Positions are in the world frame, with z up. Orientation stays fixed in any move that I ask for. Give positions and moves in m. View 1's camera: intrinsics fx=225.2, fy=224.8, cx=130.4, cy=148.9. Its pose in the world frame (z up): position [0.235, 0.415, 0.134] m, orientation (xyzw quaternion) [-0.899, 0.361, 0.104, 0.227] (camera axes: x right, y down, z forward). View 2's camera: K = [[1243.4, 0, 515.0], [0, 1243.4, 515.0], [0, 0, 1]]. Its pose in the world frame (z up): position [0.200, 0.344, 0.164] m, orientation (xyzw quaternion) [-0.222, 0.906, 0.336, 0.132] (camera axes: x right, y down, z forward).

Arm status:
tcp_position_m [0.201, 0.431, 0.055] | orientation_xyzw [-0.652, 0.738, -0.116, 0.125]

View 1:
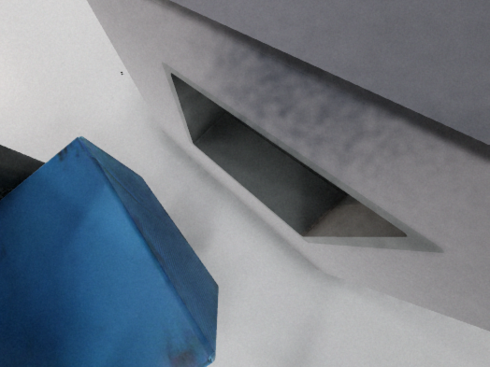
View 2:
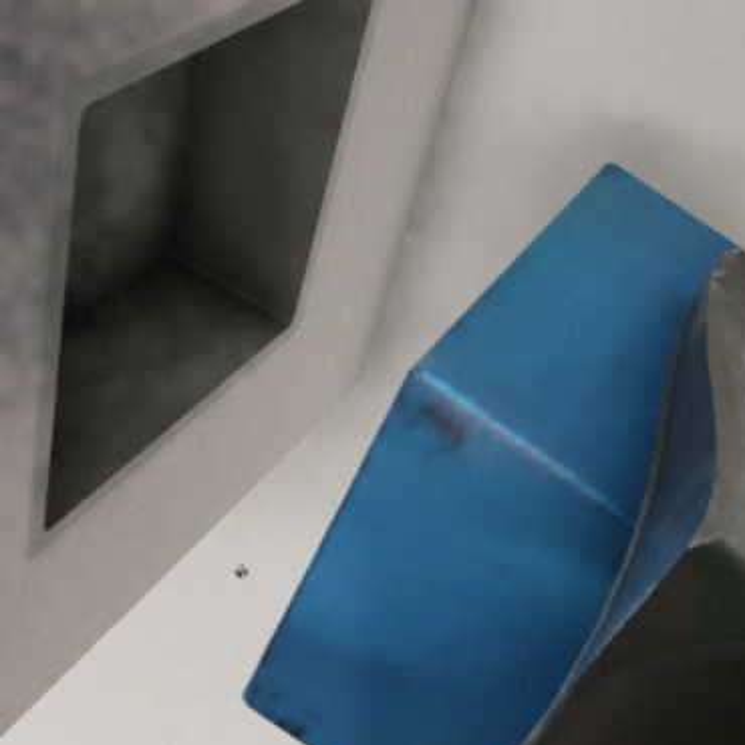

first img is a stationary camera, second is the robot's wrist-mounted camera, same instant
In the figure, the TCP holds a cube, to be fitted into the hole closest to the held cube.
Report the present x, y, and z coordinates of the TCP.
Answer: [0.201, 0.431, 0.055]
